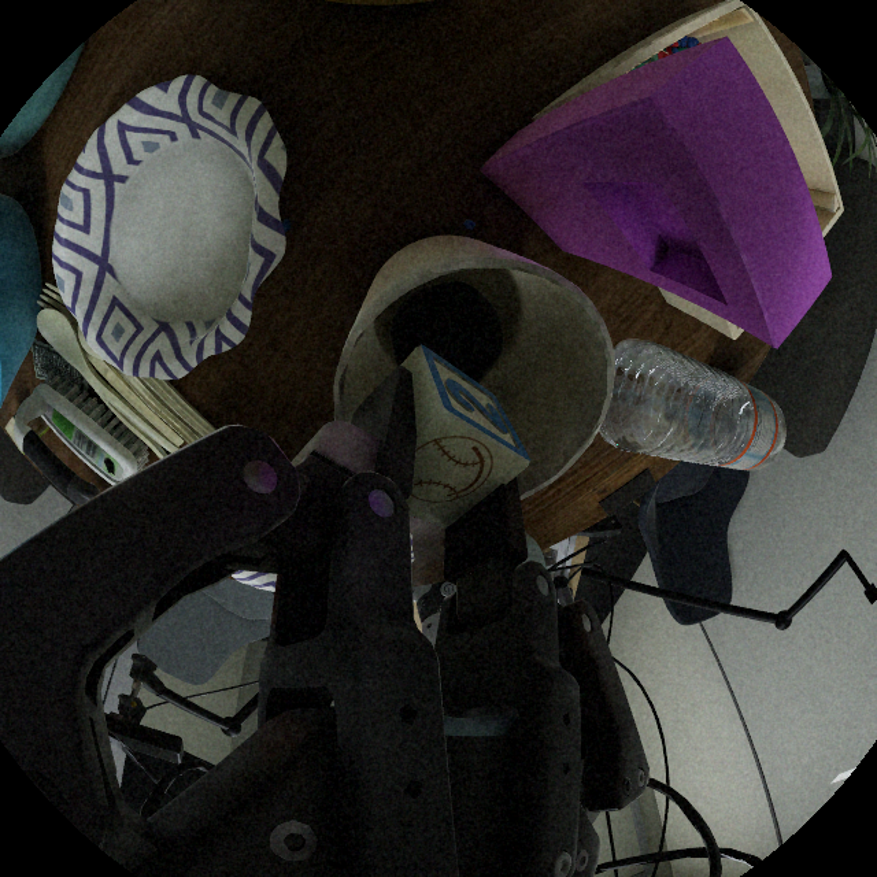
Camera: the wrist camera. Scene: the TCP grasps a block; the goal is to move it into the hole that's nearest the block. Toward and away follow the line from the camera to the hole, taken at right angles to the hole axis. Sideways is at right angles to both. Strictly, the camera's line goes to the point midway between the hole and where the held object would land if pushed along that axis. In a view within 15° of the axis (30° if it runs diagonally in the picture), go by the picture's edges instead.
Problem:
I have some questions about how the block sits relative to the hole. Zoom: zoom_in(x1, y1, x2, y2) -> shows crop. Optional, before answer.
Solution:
zoom_in(370, 10, 830, 470)
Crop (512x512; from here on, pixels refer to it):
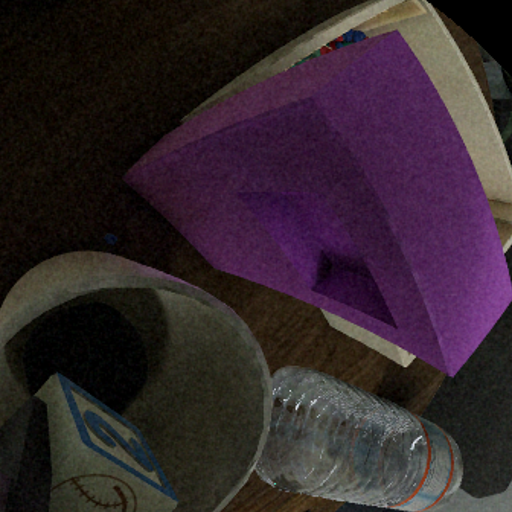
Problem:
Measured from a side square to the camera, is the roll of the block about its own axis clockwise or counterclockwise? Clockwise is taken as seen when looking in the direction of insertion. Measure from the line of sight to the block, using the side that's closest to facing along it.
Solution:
Clockwise
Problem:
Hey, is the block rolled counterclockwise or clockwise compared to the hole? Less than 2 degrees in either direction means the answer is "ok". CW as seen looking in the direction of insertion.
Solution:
Clockwise
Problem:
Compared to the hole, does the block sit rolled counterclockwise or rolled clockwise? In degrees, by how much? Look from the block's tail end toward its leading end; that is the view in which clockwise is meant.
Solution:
8 degrees clockwise
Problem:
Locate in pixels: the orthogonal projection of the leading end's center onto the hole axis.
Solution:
(131, 438)
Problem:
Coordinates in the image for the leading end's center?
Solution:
(116, 434)
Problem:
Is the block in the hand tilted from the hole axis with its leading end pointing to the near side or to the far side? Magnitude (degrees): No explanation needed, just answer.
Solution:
1 degree to the near side
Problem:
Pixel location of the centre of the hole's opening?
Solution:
(316, 252)
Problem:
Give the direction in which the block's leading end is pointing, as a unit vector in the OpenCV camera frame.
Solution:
[0.64, -0.65, -0.40]
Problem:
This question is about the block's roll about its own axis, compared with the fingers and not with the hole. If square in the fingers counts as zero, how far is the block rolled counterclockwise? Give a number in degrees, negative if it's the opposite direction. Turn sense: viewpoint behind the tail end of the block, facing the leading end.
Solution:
-8
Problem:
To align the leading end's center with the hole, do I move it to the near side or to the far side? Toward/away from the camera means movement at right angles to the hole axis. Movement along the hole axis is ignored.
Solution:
Far side
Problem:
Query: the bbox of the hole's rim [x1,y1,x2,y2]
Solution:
[235, 190, 398, 329]
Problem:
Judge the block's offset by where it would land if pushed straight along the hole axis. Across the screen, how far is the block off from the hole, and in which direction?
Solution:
3.0 mm to the left
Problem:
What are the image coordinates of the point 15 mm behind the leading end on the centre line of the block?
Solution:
(73, 478)
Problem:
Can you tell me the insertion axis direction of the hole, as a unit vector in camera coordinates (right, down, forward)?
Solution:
[0.65, -0.65, -0.39]
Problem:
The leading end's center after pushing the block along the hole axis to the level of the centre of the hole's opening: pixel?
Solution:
(314, 234)
